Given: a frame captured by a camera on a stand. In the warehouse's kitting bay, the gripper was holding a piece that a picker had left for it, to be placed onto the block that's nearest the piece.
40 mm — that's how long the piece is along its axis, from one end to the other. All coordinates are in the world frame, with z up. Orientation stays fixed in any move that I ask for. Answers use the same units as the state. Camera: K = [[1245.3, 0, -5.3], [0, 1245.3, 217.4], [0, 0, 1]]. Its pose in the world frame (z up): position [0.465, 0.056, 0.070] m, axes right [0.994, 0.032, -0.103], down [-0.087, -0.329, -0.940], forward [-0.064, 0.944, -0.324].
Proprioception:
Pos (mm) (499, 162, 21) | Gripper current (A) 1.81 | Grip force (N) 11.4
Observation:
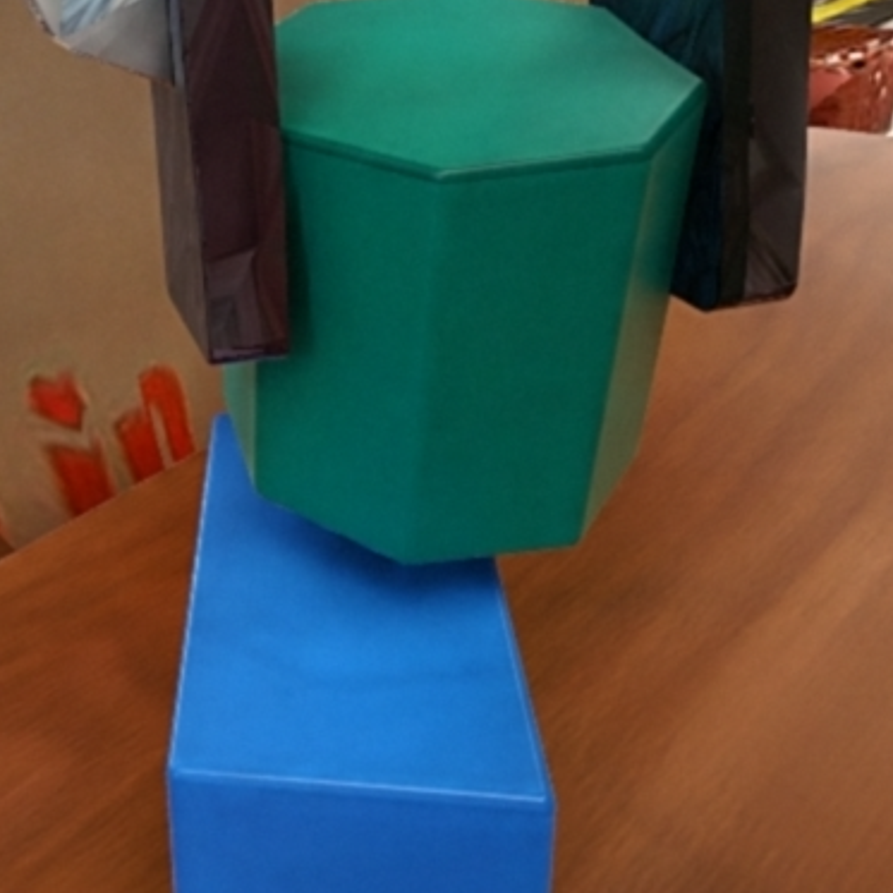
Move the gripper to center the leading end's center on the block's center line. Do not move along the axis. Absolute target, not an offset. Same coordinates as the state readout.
(489, 153, 21)
